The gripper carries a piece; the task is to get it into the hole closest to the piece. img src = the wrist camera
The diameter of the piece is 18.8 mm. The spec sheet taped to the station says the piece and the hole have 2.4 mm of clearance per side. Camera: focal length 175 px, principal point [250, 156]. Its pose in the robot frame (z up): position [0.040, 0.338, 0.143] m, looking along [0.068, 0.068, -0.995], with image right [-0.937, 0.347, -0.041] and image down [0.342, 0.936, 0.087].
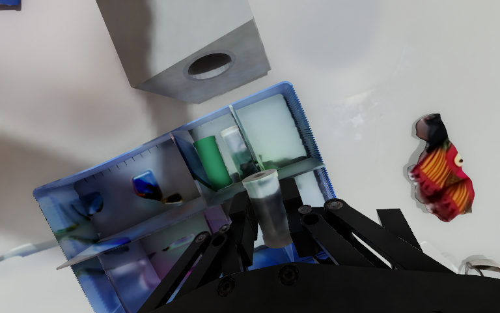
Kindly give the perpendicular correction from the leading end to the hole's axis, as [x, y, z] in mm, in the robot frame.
[4.5, 0.0, -3.3]
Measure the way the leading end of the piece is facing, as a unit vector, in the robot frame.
[-0.01, -1.00, 0.00]
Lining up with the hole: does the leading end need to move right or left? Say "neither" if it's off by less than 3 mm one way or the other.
left
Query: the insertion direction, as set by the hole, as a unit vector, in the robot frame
[0.00, -1.00, 0.00]
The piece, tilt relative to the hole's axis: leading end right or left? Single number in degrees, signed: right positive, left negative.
+1
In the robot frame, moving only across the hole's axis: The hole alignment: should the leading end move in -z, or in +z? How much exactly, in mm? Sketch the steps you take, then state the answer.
Move right ≈ -4.2 mm, along [-1.00, 0.00, -0.08]
Move away from the camera ≈ 3.7 mm, along [0.08, 0.00, -1.00]
z: -4.2 × -0.08 + 3.7 × -1.0 = -3.4 mm
Answer: -z, 3.4 mm
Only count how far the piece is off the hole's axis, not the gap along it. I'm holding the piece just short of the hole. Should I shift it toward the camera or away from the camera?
I should shift it away from the camera.
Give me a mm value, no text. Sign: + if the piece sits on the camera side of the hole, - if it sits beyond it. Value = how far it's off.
3.7
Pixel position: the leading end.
[258, 175]
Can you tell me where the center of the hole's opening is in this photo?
[210, 67]
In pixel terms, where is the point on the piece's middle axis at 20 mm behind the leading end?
[271, 210]
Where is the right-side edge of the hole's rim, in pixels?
[231, 59]
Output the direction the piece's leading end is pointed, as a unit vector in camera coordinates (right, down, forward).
[-0.34, -0.94, -0.07]
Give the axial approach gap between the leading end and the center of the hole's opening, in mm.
61.5 mm
